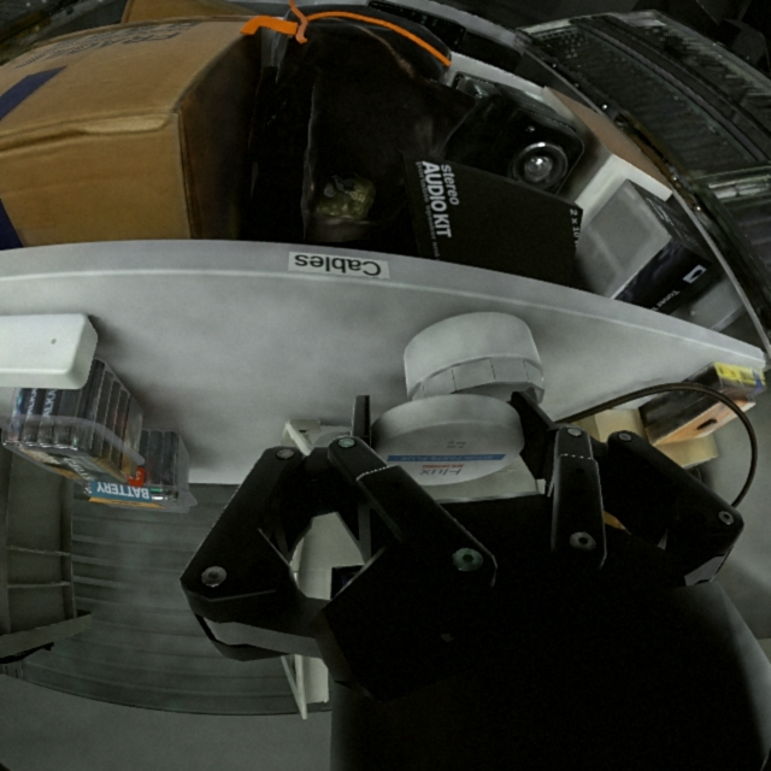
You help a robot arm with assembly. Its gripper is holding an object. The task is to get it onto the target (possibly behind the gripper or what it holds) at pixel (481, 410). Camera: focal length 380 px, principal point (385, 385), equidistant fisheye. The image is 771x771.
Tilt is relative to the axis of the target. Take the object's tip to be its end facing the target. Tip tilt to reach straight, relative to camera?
9.2° toward the camera.
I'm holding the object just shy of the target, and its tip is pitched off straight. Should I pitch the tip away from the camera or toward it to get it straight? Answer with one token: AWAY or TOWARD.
TOWARD
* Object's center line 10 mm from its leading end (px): (446, 454)
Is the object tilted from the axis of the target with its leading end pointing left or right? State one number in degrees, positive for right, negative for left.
+1.4
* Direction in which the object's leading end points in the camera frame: [-0.04, -0.83, 0.55]
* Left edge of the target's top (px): (416, 422)
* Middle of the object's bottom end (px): (444, 432)
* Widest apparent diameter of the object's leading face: 152 px
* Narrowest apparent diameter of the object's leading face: 67 px
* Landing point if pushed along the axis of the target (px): (441, 415)
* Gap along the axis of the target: 7.8 mm
